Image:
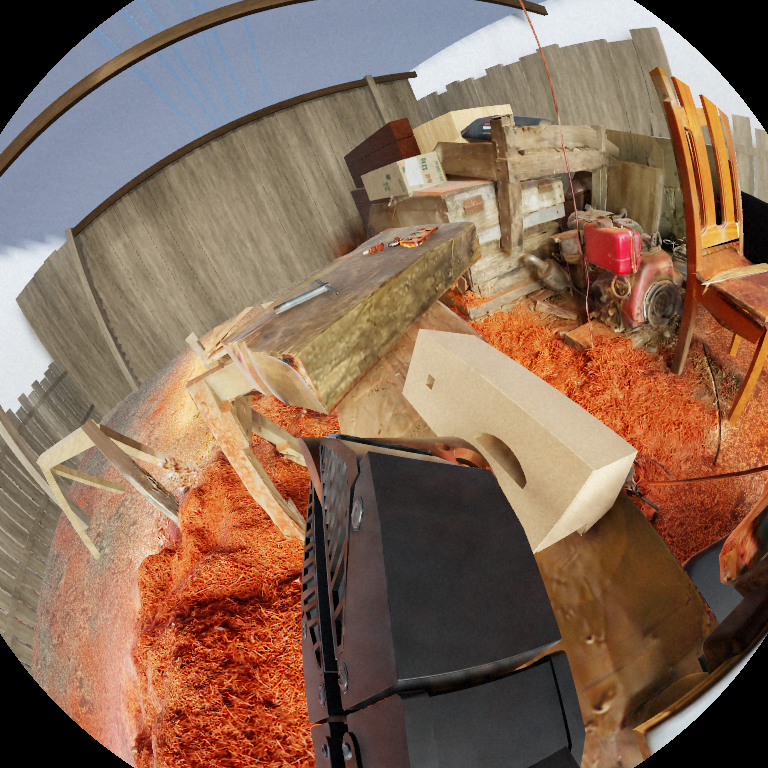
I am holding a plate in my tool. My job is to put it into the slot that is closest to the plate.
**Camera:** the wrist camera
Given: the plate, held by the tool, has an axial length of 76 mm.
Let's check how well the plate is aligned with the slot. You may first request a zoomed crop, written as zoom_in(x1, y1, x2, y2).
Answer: zoom_in(220, 280, 580, 640)
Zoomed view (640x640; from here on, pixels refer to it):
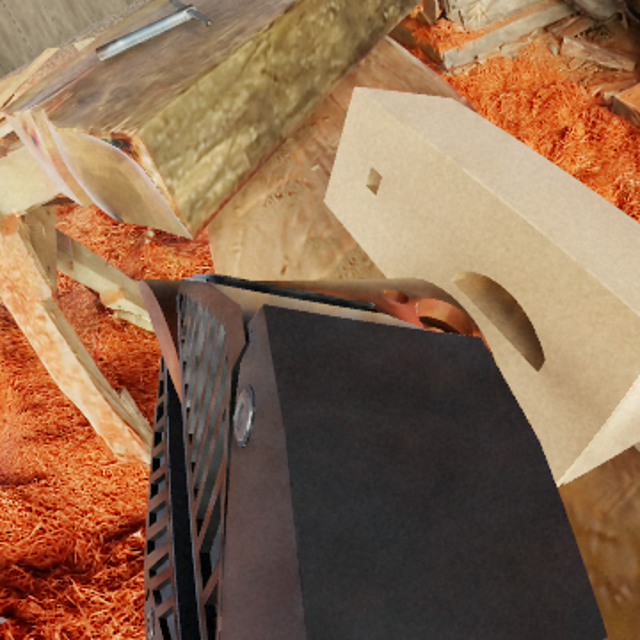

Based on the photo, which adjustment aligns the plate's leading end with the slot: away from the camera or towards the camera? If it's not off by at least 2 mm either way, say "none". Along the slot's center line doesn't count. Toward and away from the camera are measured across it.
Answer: Towards

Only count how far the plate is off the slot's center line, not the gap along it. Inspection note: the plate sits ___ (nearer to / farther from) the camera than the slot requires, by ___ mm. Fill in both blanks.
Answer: Farther from, 5.2 mm

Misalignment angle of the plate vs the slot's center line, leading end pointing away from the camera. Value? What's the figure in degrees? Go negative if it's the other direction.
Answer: 9

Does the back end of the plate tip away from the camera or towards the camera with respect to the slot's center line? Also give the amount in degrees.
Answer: Towards, 9°

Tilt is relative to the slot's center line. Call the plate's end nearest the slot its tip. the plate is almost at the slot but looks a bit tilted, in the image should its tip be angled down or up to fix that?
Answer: its tip should be angled up.
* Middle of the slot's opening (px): [500, 307]
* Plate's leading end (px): [455, 313]
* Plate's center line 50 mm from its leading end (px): [285, 328]
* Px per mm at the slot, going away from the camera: 2.8
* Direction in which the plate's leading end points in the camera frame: [0.84, 0.09, 0.54]
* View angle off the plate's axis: 40°
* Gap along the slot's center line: 10.8 mm
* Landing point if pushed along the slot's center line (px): [486, 308]
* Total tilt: 9°
